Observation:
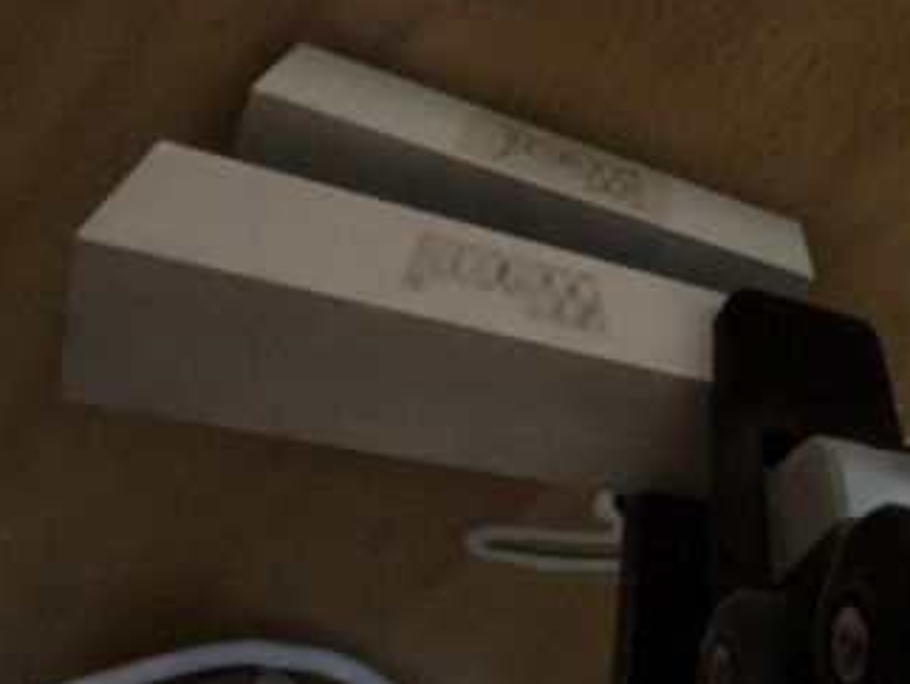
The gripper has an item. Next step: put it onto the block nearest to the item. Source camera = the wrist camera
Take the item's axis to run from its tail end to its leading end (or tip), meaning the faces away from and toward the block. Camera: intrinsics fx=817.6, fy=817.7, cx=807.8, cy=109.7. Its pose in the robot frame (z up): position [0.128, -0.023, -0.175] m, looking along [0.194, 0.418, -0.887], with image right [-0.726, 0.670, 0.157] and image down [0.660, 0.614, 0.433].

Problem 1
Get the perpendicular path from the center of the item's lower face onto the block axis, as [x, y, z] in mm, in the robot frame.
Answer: [-2.8, 2.4, 0.0]
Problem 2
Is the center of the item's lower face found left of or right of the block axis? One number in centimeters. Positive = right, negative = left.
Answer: -0.3
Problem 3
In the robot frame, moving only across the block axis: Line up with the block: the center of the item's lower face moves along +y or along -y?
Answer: +y
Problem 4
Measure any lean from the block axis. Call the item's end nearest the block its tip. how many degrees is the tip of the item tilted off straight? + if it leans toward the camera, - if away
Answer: +8°
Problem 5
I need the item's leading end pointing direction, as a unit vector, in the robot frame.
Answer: [-0.12, -0.08, -0.99]
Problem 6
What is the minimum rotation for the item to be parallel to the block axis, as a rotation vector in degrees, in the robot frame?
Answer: [5, -7, 0]
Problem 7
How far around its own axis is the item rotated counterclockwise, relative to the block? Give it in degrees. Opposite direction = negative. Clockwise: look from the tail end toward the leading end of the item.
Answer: 1
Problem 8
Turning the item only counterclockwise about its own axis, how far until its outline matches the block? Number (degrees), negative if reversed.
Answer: -1
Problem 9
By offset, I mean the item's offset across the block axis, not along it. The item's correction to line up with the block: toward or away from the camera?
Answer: Toward
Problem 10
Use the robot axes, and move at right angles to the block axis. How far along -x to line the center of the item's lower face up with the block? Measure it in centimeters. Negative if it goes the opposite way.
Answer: 0.3
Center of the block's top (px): (532, 264)
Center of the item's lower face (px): (493, 304)
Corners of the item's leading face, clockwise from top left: (159, 137), (800, 313), (725, 419), (136, 293)
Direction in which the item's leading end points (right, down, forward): [-0.12, -0.56, 0.82]
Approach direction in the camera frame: [-0.16, -0.43, 0.89]
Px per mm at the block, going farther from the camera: 6.2
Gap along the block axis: 0.7 cm
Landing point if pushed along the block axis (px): (504, 268)
